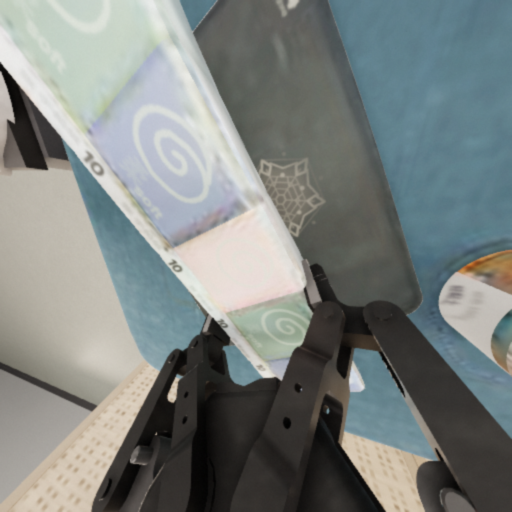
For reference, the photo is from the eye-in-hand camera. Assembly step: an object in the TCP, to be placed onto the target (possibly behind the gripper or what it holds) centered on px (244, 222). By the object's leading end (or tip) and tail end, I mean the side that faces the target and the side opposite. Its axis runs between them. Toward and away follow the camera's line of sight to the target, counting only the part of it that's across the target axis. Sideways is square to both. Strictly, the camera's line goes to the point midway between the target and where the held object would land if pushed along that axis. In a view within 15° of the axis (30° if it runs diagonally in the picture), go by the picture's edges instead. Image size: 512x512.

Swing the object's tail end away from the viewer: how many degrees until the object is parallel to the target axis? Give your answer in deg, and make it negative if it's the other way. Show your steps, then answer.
Leading end at (246, 241)
30 mm back along its center line: (236, 257)
If it were straight, that would be at (232, 251)
The difference has a component of 0.1 px toward the viewer
At about 1.35 px/mm, that's 0.1 / 1.35 = 0.1 mm
Its tail end leans asin(0.1 / 30) = 0° that way
So: 0

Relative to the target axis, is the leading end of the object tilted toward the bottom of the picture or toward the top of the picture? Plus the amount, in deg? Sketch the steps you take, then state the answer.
Leading end at (246, 241)
30 mm back along its center line: (236, 257)
If it were straight, that would be at (232, 251)
The difference has a component of 7.5 px toward the bottom of the picture
At about 1.52 px/mm, that's 7.5 / 1.52 = 4.9 mm
Its tail end leans asin(4.9 / 30) = 9° that way, so its leading end points toward the top of the picture
So: up, 9°

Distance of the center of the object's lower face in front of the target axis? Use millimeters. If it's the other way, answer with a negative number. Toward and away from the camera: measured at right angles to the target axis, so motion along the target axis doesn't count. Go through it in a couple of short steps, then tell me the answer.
Leading end at (246, 241), target at (244, 222)
Gap along the axis ≈ 28.3 mm
Pushed straight on, it lands at (255, 234)
Its miss has a component of 4.1 px toward the viewer
Scale that way ≈ 0.95 px/mm
Offset = 4.1 / 0.95 = 4.3 mm
So: 4.3

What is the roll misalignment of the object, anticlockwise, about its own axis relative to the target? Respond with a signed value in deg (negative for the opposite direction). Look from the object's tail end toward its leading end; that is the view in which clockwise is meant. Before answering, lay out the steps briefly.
Across its leading end, its midline runs from (118, 26) to (308, 344)
Matched to the target, that would run from (118, 27) to (308, 344)
So it's rolled about 0°
So: 0
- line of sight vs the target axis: 20°
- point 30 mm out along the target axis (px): (232, 226)
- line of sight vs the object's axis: 26°
